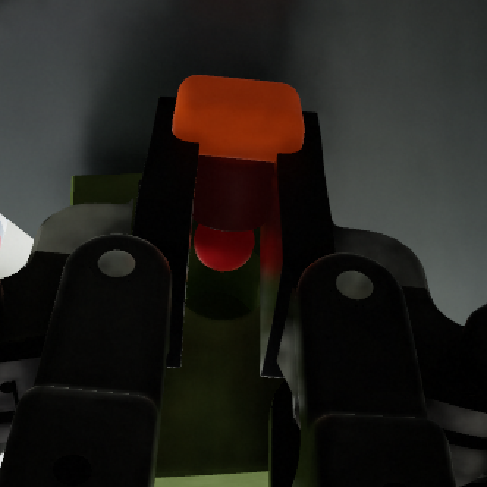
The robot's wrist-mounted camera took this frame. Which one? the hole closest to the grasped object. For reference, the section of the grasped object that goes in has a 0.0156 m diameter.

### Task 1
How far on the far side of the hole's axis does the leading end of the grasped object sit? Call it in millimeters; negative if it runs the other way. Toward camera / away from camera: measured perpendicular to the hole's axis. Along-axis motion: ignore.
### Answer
-2.9

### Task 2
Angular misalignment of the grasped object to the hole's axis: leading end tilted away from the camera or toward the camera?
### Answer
toward

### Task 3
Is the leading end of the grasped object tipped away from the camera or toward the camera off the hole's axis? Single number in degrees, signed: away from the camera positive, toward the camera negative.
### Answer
-22

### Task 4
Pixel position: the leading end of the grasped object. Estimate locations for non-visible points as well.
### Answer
(221, 266)

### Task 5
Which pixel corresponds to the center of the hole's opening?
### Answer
(221, 278)

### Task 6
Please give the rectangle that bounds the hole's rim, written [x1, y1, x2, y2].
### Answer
[172, 238, 268, 320]

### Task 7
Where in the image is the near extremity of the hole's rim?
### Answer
(215, 319)

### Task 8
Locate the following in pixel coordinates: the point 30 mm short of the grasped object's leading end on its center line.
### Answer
(240, 99)

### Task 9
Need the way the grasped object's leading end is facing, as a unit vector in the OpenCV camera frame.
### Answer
[-0.05, 0.86, 0.51]

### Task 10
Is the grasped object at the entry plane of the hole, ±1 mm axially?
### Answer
no

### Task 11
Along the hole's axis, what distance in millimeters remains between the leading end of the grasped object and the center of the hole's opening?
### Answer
8.2 mm

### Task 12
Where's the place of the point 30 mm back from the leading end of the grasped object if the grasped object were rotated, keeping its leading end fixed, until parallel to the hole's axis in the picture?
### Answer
(236, 145)

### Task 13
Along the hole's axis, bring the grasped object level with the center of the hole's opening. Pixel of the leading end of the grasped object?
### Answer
(217, 291)

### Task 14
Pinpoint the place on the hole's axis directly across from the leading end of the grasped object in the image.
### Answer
(224, 252)
